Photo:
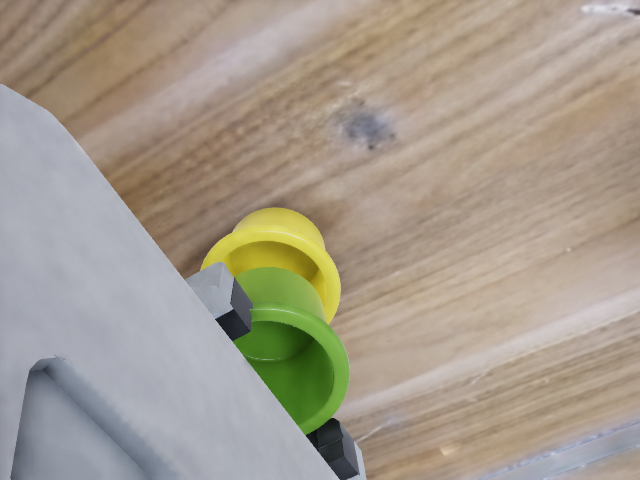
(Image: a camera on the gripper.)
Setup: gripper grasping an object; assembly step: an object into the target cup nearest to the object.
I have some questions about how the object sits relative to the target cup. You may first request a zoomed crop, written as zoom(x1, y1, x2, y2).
zoom(100, 150, 380, 430)
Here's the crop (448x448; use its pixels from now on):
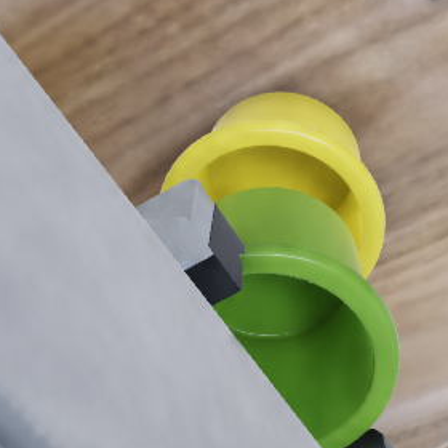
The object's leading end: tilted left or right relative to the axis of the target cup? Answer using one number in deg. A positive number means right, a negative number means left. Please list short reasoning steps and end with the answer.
Leading end at (270, 264)
30 mm back along its center line: (264, 347)
If it were straight, that would be at (254, 350)
The difference has a component of 9.4 px right
At about 5.21 px/mm, that's 9.4 / 5.21 = 1.8 mm
Its rear end leans asin(1.8 / 30) = 3° that way, so its leading end points left
Answer: -3
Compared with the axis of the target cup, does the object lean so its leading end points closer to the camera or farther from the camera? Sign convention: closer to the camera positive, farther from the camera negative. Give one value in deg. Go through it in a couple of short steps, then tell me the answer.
Leading end at (270, 264)
30 mm back along its center line: (264, 347)
If it were straight, that would be at (254, 350)
The difference has a component of 4.6 px closer to the camera
At about 4.16 px/mm, that's 4.6 / 4.16 = 1.1 mm
Its rear end leans asin(1.1 / 30) = 2° that way, so its leading end points farther from the camera
Answer: -2
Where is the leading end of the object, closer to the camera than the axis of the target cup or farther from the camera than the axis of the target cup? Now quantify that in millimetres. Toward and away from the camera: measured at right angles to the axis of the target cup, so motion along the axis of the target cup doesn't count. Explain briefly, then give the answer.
Leading end at (270, 264), target cup at (270, 229)
Gap along the axis ≈ 17.0 mm
Pushed straight in, it lands at (277, 225)
Its miss has a component of 5.3 px closer to the camera
Scale that way ≈ 3.57 px/mm
Offset = 5.3 / 3.57 = 1.5 mm
Answer: 1.5 mm closer
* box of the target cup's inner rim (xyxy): [178, 146, 362, 305]
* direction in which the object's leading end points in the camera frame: [-0.05, -0.41, 0.91]
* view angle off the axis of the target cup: 32°
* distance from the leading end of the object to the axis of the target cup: 2.1 mm
